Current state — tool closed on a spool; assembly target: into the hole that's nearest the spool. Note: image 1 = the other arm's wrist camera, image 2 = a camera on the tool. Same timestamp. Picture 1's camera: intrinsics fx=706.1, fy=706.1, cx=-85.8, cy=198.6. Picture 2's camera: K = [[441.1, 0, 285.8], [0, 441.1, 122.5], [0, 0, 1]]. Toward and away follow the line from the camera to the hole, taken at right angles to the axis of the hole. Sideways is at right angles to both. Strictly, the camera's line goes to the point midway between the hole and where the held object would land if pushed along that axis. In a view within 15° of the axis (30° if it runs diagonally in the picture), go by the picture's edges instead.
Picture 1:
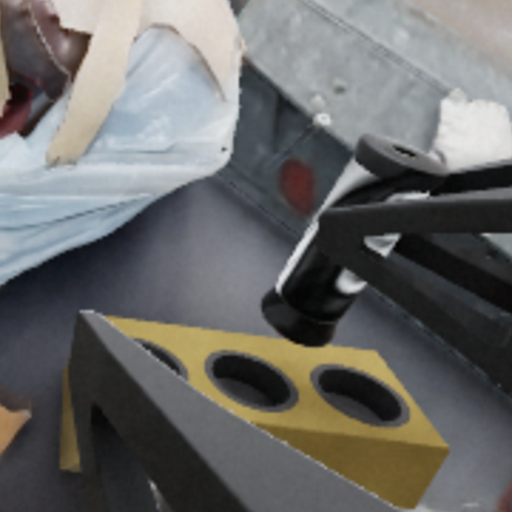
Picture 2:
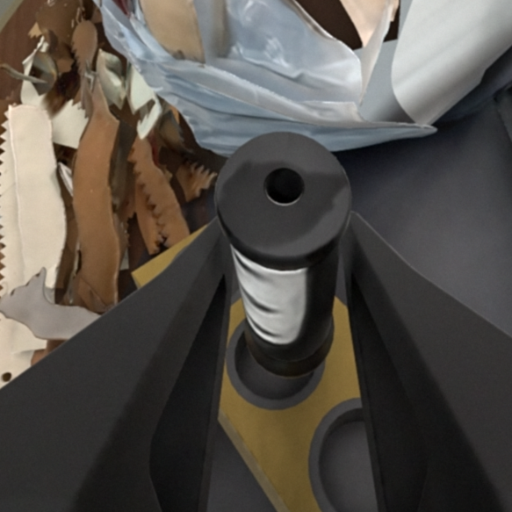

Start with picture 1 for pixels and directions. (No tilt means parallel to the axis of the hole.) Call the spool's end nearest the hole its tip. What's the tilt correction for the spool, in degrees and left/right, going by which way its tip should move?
8° right
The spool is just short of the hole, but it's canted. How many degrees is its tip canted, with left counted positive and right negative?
+8°
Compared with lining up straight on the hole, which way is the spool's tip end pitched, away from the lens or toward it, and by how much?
Away from the lens, 2°
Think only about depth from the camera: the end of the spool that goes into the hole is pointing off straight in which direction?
Away from the camera
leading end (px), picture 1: (293, 323)
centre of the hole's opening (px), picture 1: (249, 379)
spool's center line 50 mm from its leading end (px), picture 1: (358, 225)
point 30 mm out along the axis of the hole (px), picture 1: (272, 323)
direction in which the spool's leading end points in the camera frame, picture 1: [-0.19, 0.82, 0.54]
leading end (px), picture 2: (289, 329)
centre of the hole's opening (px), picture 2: (275, 352)
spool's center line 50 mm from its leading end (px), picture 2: (287, 261)
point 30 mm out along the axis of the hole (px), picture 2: (273, 313)
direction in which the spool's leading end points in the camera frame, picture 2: [0.02, 0.67, 0.74]
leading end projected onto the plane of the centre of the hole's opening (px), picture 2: (290, 369)
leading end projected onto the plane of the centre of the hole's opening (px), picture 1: (268, 381)
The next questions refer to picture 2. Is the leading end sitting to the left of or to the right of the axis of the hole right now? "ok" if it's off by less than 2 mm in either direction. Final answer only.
right
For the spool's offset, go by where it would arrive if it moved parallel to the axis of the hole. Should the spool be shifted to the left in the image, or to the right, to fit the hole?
It should be shifted to the left.
